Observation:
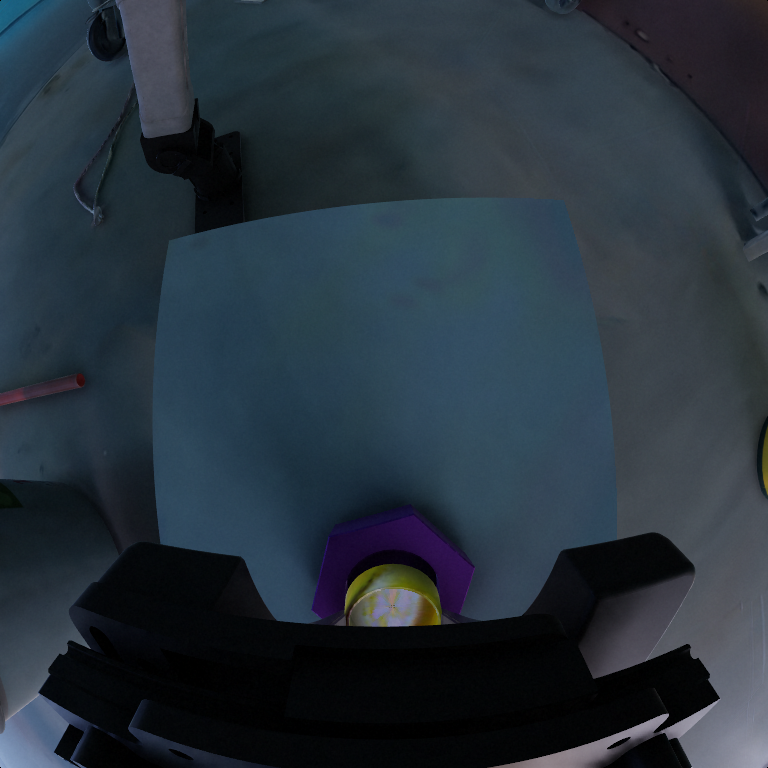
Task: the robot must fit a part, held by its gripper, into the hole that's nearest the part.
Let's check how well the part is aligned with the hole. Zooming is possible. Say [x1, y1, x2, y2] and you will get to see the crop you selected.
[310, 500, 480, 670]
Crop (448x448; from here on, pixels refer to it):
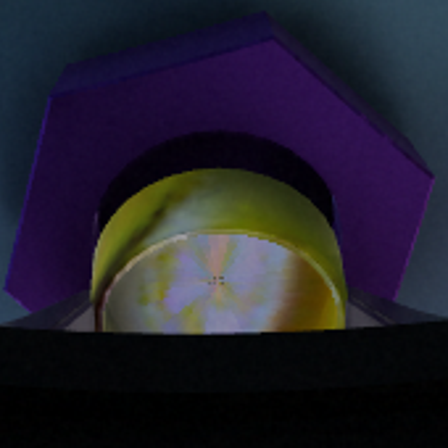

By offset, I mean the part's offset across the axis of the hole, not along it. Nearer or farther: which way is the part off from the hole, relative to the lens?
Farther

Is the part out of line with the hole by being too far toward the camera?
No

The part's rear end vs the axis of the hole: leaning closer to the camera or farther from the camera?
Farther

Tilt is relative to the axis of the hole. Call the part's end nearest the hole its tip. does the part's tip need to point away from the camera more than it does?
yes

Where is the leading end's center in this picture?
x=217, y=272

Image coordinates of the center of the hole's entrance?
x=217, y=244

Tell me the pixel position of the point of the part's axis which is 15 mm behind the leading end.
x=219, y=322

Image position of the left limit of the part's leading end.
x=93, y=275

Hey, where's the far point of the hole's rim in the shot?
x=222, y=348

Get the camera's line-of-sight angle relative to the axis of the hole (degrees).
24°

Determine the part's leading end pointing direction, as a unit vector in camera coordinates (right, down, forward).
[-0.01, 0.06, 1.00]

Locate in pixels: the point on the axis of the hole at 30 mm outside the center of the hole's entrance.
x=221, y=331

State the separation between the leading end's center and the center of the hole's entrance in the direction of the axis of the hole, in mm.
4.3 mm

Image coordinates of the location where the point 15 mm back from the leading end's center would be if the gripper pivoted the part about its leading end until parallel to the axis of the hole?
x=218, y=315

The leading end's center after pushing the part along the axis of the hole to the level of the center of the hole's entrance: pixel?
x=216, y=261
